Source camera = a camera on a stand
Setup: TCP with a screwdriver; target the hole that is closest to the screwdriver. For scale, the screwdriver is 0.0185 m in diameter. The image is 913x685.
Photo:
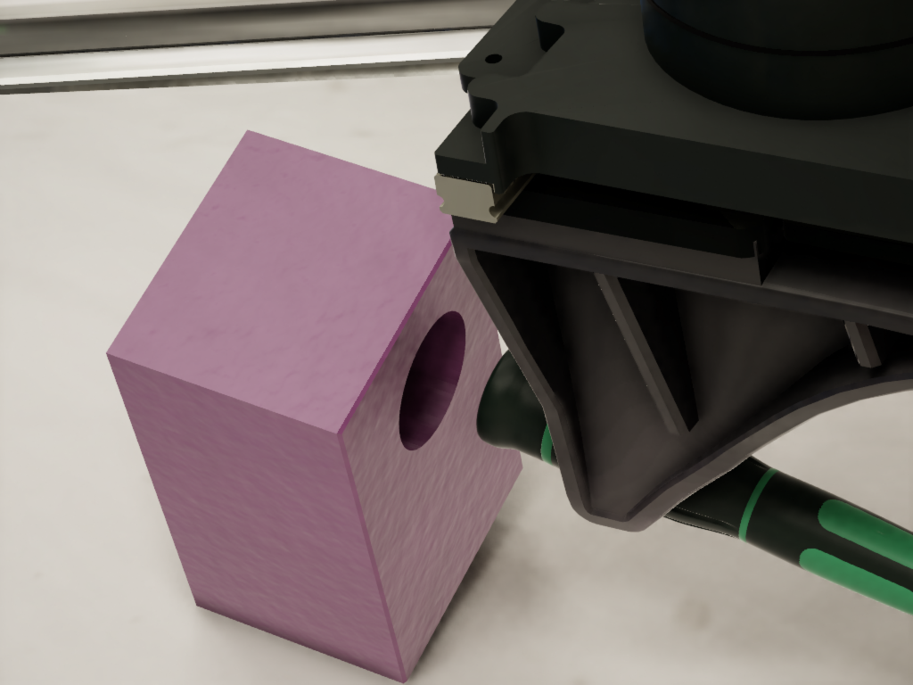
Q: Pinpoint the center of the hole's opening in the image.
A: x=432, y=380
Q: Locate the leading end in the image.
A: x=499, y=387
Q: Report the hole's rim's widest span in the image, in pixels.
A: 147 px
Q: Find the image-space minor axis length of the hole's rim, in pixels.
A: 50 px
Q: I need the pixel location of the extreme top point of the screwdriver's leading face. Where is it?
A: x=521, y=336
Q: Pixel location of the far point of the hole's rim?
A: x=456, y=388
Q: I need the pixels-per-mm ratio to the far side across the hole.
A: 2.1
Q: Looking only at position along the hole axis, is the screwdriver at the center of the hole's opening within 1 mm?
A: no
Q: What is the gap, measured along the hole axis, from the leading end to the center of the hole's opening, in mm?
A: 9.6 mm
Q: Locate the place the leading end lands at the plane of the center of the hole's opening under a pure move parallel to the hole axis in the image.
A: x=447, y=369
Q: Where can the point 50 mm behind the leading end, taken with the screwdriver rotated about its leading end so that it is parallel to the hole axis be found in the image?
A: x=779, y=482
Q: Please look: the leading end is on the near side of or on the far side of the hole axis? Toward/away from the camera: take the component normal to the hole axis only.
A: far side
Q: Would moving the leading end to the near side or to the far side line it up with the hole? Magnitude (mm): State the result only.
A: near side, 5.0 mm
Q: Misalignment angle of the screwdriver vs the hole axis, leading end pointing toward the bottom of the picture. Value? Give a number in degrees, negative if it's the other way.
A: -5
